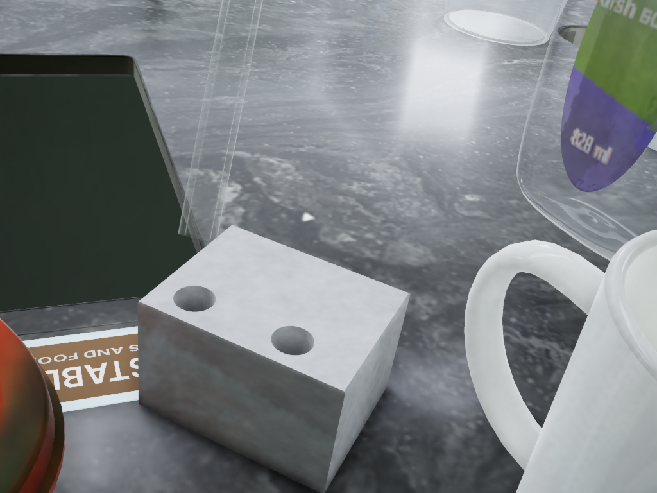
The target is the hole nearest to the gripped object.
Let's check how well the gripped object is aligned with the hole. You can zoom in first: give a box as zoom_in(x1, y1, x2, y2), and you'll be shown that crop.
zoom_in(100, 100, 340, 340)
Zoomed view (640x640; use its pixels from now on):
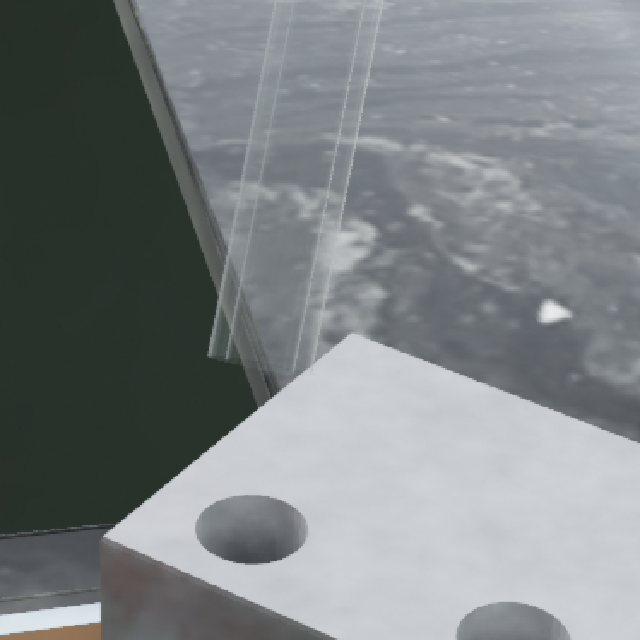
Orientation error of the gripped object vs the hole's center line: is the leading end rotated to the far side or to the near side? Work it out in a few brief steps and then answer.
If it were straight, the gripped object would be seen about 56° from end-on
It's seen about 86° from end-on
Its tail end leans 86 - 56 = 30° to the far side, so its leading end points to the near side
Final answer: Near side
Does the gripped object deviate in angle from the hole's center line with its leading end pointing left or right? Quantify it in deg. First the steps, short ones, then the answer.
Leading end at x=259, y=365
30 mm back along its center line: x=319, y=54
If it were straight, that would be at x=273, y=77
The difference has a component of 46.7 px right
At about 11.2 px/mm, that's 46.7 / 11.2 = 4.2 mm
Its tail end leans asin(4.2 / 30) = 8° that way, so its leading end points left
Final answer: Left, 8°
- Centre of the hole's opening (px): x=251, y=528
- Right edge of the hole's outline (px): x=308, y=530
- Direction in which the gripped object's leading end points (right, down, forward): [-0.20, 0.98, 0.05]
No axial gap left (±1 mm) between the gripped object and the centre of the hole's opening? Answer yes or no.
No
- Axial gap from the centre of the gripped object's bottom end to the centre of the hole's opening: 19.6 mm
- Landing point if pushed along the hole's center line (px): x=252, y=527
